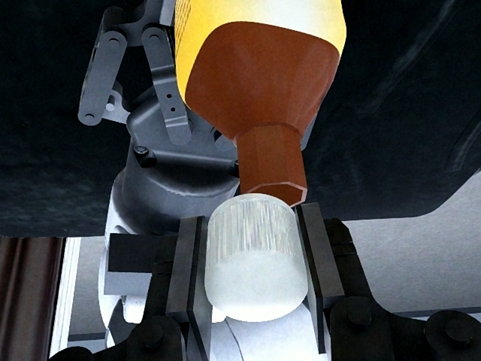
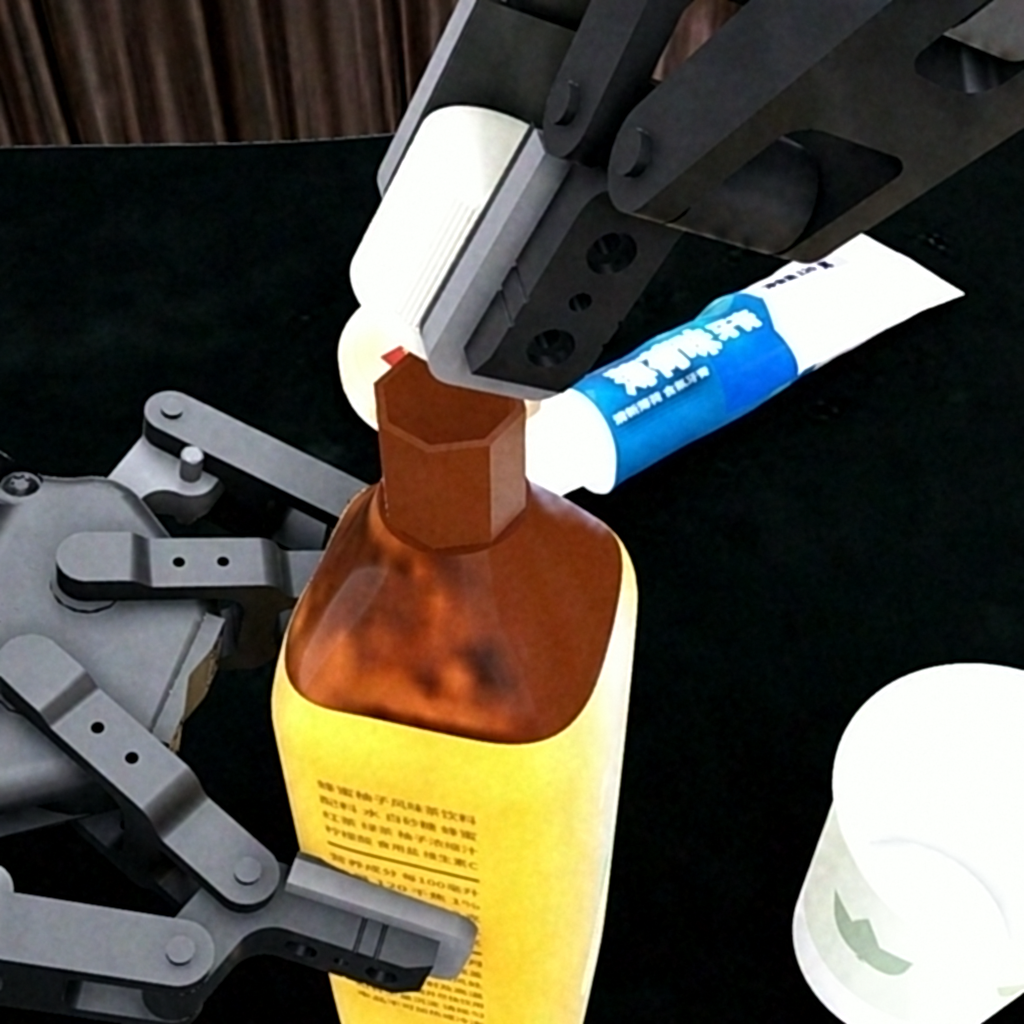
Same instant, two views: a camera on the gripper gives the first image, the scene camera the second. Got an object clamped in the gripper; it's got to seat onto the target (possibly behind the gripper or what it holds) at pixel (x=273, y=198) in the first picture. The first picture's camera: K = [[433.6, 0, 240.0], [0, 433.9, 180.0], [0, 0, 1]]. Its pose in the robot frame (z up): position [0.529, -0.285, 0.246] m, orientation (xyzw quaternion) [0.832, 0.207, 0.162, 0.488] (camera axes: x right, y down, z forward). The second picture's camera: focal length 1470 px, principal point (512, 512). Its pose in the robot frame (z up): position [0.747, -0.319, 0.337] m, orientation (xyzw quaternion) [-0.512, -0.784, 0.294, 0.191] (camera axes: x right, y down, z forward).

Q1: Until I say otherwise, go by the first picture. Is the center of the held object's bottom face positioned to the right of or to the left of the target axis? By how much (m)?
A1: Left, 0.0078 m
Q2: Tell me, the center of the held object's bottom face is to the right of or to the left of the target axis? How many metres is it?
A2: Left, 0.0078 m
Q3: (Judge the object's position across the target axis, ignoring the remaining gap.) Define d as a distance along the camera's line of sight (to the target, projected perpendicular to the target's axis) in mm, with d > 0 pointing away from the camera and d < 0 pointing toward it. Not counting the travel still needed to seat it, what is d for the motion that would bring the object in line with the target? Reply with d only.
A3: 0.7
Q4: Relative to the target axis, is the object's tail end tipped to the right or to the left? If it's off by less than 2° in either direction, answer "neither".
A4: neither
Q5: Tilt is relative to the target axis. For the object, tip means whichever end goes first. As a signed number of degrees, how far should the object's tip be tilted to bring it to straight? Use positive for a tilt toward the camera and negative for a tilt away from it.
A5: +27°
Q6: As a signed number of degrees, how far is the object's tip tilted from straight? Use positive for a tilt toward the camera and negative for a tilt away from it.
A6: -27°
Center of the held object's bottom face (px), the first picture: (252, 229)
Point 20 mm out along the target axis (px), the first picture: (280, 255)
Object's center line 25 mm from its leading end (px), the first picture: (257, 289)
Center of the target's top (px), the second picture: (449, 395)
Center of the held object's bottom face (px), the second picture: (442, 306)
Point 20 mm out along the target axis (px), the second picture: (444, 291)
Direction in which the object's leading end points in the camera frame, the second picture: [-0.45, 0.65, 0.61]
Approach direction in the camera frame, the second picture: [0.00, 0.66, 0.75]
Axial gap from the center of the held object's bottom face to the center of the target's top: 0.0107 m
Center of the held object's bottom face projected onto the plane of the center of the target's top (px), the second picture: (445, 359)
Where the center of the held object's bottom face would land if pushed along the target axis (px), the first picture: (250, 199)
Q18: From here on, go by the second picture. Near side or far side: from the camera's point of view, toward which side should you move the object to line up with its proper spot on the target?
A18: Near side
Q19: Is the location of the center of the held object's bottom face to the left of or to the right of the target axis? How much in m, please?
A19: Left, 0.0003 m
